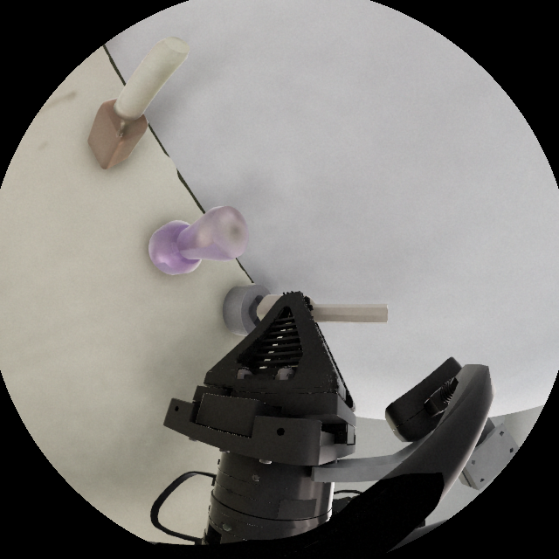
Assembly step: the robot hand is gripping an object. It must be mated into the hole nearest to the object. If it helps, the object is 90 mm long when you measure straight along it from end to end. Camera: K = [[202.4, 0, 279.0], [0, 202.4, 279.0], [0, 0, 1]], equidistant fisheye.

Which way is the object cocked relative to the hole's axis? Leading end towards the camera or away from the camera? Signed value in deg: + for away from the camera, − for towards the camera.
1

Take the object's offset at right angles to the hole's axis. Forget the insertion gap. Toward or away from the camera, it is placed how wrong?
Too much toward the camera

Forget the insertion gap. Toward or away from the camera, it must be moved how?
Away from the camera

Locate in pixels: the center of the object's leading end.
(265, 311)

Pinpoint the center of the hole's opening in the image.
(259, 311)

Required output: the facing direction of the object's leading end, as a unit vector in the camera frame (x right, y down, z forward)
[-0.84, 0.05, 0.55]

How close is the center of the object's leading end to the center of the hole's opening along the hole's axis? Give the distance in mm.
8.3 mm

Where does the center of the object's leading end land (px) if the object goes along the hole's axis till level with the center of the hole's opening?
(257, 310)

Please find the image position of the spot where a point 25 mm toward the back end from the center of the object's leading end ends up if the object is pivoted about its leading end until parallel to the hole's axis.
(293, 312)
